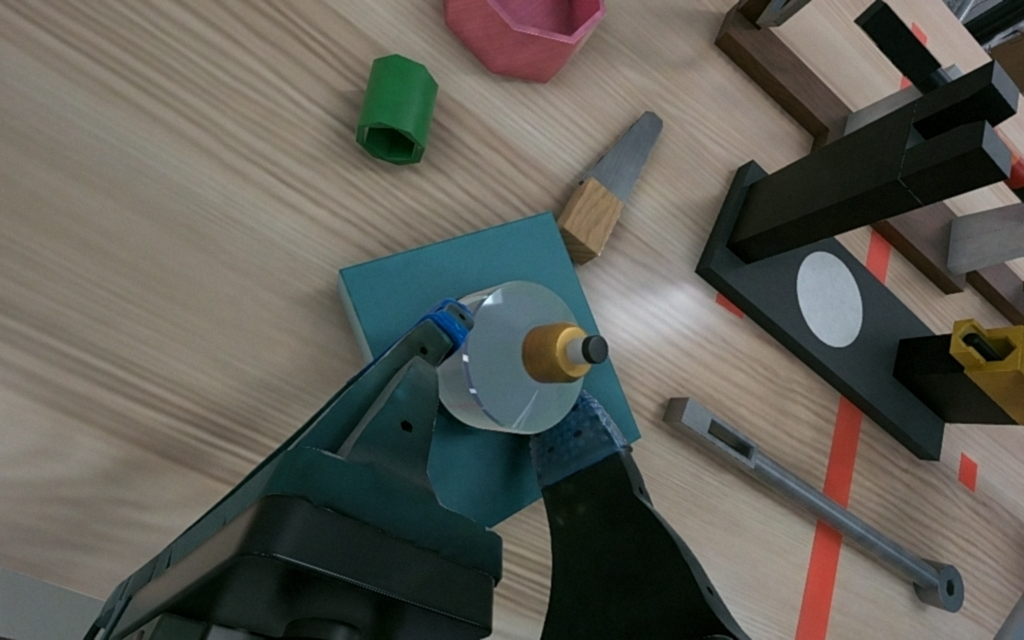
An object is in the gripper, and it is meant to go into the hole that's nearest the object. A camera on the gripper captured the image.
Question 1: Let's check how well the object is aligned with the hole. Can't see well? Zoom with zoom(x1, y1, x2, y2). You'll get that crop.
zoom(370, 270, 650, 550)
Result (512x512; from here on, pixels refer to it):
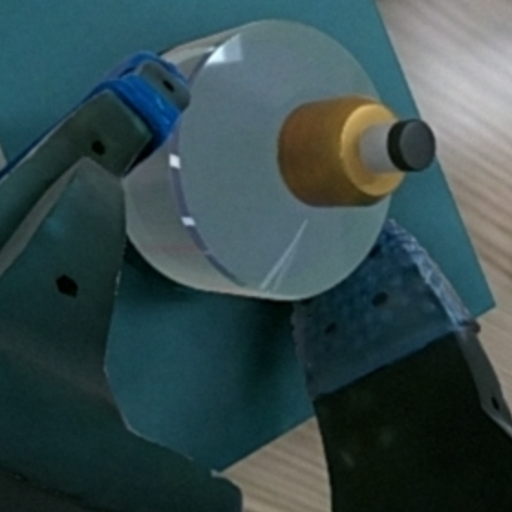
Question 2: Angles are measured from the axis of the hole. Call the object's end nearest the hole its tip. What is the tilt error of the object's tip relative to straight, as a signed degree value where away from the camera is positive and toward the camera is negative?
-12°
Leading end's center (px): (219, 163)
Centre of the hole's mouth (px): (208, 165)
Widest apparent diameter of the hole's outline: 248 px
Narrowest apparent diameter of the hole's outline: 233 px
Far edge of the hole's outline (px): (315, 137)
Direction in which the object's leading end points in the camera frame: [-0.58, 0.12, 0.80]
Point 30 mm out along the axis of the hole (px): (274, 148)
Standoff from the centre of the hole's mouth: 5 mm
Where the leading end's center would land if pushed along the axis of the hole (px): (209, 166)
